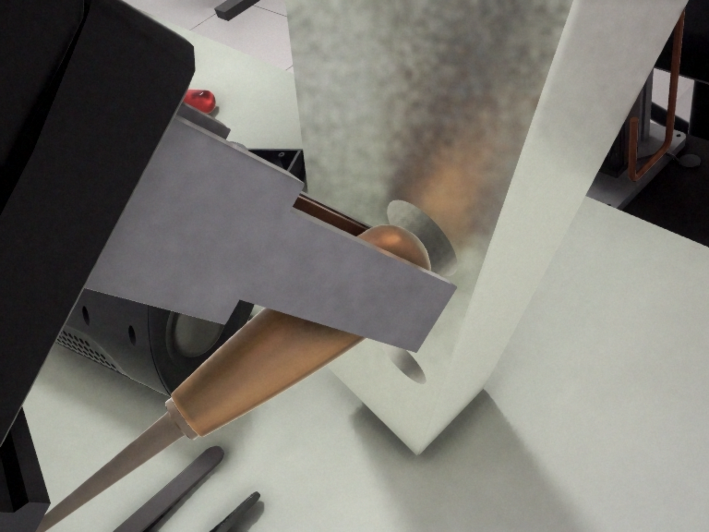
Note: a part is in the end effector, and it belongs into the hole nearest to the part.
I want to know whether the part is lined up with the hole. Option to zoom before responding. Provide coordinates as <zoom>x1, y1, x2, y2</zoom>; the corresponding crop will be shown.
<zoom>180, 162, 550, 532</zoom>
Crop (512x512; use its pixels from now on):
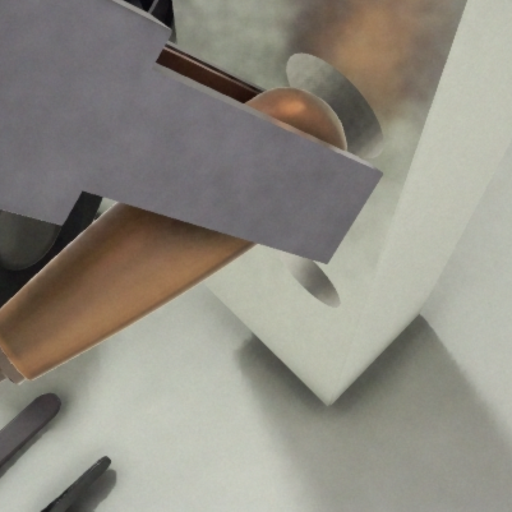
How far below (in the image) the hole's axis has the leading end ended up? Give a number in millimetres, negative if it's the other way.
0.6
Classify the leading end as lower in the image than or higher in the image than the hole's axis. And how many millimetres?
lower, 0.6 mm
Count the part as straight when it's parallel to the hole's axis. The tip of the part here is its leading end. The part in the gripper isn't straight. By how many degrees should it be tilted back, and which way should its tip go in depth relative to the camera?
6°, tip away from the camera
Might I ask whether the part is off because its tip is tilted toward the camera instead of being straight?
Yes
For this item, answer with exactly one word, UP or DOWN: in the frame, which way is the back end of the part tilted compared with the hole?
UP
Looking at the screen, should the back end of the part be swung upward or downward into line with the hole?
downward
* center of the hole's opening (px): (333, 106)
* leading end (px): (331, 113)
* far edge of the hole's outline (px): (314, 124)
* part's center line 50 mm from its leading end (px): (71, 308)
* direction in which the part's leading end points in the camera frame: [0.79, -0.58, 0.22]
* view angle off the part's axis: 72°
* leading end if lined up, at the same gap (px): (328, 111)
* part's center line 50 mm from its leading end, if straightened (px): (89, 329)
